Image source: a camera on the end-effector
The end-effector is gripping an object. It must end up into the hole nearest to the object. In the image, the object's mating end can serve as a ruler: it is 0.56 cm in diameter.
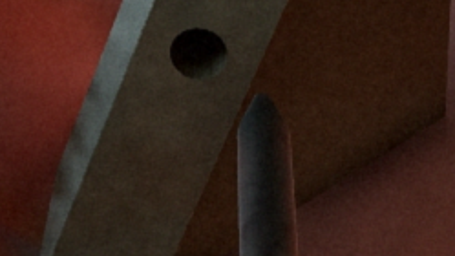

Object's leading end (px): [262, 100]
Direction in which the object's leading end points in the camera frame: [-0.09, -0.62, 0.78]
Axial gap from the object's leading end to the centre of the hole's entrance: 4.4 mm
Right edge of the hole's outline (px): [227, 57]
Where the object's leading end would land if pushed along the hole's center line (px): [263, 80]
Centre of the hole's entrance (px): [198, 54]
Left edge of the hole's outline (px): [169, 51]

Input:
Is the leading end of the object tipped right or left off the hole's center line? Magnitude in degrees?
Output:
Left, 1 degree

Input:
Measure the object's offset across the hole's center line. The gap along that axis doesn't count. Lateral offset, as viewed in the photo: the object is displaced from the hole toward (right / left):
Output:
Right
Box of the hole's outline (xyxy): [169, 28, 227, 79]

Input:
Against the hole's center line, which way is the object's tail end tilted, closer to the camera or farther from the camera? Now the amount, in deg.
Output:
Closer, 3 degrees

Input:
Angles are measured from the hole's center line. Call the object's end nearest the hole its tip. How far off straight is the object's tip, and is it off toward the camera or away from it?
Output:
3°, away from the camera
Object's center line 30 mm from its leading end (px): [264, 241]

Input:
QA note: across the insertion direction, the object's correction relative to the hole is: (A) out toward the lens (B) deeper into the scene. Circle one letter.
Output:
A

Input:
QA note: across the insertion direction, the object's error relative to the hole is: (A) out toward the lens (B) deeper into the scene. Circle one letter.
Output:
B
